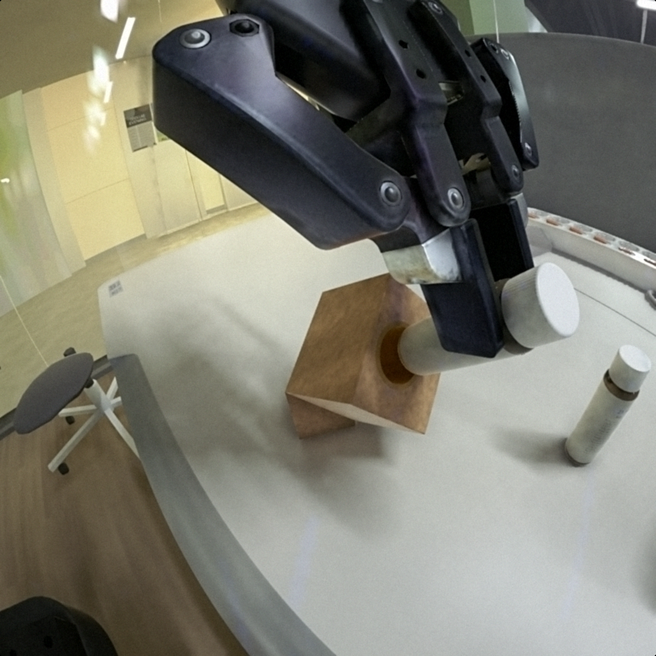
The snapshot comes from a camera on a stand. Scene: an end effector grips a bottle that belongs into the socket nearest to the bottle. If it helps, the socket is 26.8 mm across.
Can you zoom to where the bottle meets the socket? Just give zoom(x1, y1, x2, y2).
zoom(310, 210, 630, 530)
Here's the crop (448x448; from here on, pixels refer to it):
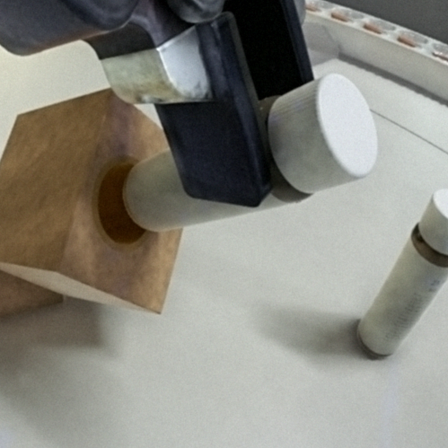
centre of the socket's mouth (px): [126, 203]
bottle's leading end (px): [152, 196]
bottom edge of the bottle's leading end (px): [156, 231]
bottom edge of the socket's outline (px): [127, 244]
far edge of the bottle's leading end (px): [181, 193]
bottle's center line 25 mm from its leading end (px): [197, 180]
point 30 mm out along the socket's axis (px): [204, 201]
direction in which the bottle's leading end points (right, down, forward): [-0.26, 0.23, 0.94]
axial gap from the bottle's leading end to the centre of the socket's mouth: 6.2 mm
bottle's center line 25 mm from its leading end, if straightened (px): [218, 193]
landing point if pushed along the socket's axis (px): [138, 196]
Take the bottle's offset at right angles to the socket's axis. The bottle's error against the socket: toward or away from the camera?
Away
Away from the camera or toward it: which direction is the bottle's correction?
Toward the camera.
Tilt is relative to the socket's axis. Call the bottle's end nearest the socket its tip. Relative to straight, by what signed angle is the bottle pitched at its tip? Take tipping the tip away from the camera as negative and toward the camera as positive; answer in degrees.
-20°
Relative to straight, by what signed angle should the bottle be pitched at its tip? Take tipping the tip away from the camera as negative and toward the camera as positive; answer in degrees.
+20°
